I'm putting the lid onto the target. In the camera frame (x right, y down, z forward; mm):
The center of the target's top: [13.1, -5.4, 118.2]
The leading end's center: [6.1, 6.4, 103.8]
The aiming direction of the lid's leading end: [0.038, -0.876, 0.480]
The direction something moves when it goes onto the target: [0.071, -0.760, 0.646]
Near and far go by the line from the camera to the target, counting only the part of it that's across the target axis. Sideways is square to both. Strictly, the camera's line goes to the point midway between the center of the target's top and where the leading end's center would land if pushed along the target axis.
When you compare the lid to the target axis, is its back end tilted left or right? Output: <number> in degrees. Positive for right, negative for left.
1
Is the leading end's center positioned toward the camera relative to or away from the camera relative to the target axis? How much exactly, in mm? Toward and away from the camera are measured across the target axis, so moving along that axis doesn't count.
3.6 mm toward
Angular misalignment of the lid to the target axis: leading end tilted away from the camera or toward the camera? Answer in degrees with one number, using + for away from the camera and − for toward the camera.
-12
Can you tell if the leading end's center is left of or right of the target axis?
Left
